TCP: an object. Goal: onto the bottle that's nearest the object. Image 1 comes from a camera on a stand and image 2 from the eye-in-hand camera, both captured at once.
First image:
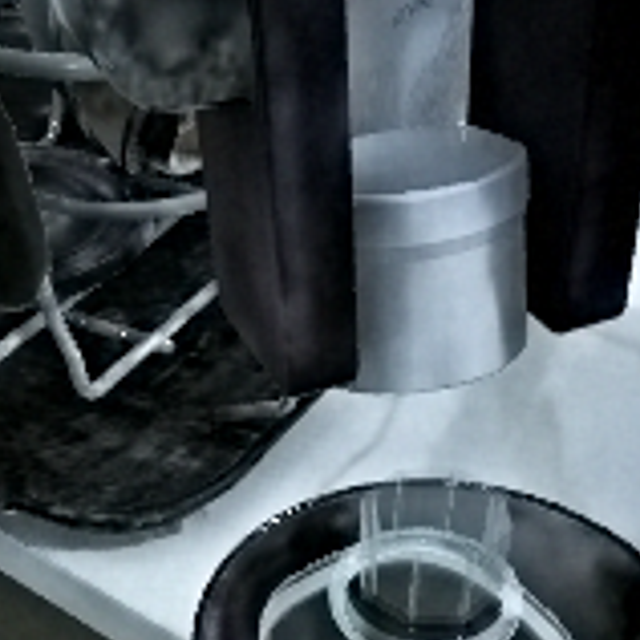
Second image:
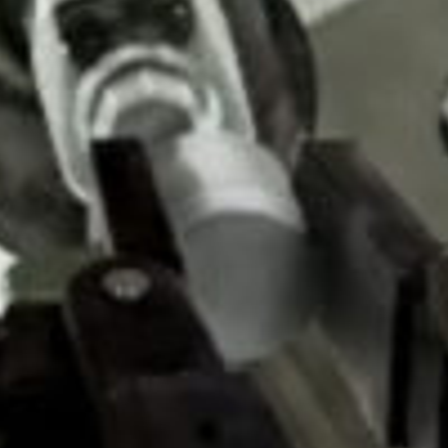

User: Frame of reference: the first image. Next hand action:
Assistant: Tilt the object's tail end 9° right and 8° to the near side, pivoting on its leading end. Shift the object 4.7 mm right and 2.2 mm to the far side. Then slide it straight on.
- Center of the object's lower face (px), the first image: (413, 348)
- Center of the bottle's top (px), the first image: (436, 511)
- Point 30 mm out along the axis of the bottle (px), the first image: (469, 277)
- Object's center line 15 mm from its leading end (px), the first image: (404, 199)
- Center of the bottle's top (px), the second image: (154, 143)
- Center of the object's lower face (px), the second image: (205, 202)
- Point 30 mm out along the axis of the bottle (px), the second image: (172, 220)
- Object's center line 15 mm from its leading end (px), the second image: (228, 270)
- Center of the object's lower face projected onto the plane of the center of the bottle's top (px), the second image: (187, 146)
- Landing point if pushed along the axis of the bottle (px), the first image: (395, 518)
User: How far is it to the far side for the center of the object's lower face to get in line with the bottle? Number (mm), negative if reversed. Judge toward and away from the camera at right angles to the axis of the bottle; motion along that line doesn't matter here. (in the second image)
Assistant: -1.7
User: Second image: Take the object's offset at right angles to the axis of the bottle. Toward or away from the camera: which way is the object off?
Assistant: Away from the camera
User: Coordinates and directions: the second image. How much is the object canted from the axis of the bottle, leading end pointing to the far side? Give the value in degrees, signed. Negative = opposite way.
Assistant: -13
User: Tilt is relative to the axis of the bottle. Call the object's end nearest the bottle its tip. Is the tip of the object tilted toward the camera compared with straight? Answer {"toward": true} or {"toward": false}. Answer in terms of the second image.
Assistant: {"toward": true}
